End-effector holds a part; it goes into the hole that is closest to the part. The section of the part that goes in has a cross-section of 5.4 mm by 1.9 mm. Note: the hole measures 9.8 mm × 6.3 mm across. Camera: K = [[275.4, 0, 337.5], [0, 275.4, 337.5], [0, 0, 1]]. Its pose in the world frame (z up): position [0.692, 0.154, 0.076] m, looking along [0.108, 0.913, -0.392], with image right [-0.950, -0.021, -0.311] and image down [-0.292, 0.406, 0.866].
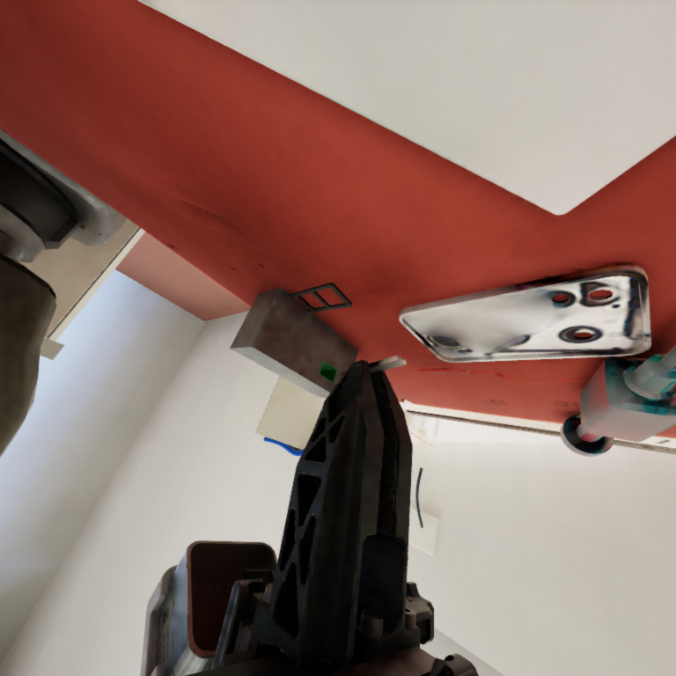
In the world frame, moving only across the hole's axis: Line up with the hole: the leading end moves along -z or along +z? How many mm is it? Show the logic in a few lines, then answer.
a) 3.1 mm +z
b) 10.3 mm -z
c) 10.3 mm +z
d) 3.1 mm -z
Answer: Move toward the bottom of the picture ≈ -1.9 mm, along [-0.26, 0.28, 0.92]
Move to the far side ≈ 3.6 mm, along [-0.62, 0.69, -0.38]
z: -1.9 × 0.92 + 3.6 × -0.38 = -3.1 mm
Answer: d
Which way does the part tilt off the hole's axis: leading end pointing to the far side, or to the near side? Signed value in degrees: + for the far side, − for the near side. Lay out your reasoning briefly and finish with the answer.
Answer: If it were straight, the part would be seen about 47° from end-on
It's seen about 45° from end-on
Its back end leans 47 - 45 = 2° to the near side, so its leading end points to the far side
Answer: +2
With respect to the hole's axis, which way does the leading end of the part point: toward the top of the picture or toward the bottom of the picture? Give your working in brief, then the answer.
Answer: Leading end at x=343, y=376
30 mm back along its center line: x=400, y=360
If it were straight, that would be at x=404, y=380
The difference has a component of 19.1 px toward the top of the picture
At about 2.78 px/mm, that's 19.1 / 2.78 = 6.9 mm
Its back end leans asin(6.9 / 30) = 13° that way, so its leading end points toward the bottom of the picture
Answer: Down
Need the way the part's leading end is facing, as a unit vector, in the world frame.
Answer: [0.63, 0.75, 0.19]
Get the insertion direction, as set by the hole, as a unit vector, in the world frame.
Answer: [0.74, 0.67, 0.00]
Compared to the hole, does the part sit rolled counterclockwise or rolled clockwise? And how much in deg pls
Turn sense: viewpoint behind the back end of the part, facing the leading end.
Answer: Hard to tell from this view: somewhere between 4° counterclockwise and 33° counterclockwise. I'd look again from closer, or from another side.
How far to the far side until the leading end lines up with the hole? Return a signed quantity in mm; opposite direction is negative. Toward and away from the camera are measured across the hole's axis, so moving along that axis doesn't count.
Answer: +3.6
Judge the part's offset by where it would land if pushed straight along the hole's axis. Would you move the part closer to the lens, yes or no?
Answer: No
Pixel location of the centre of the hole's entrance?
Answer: x=328, y=371
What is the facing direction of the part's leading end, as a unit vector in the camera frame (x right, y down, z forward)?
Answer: [-0.67, 0.29, 0.68]
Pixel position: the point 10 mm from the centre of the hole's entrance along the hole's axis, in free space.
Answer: x=343, y=372
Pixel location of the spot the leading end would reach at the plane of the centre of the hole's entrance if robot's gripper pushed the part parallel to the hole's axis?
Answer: x=322, y=375
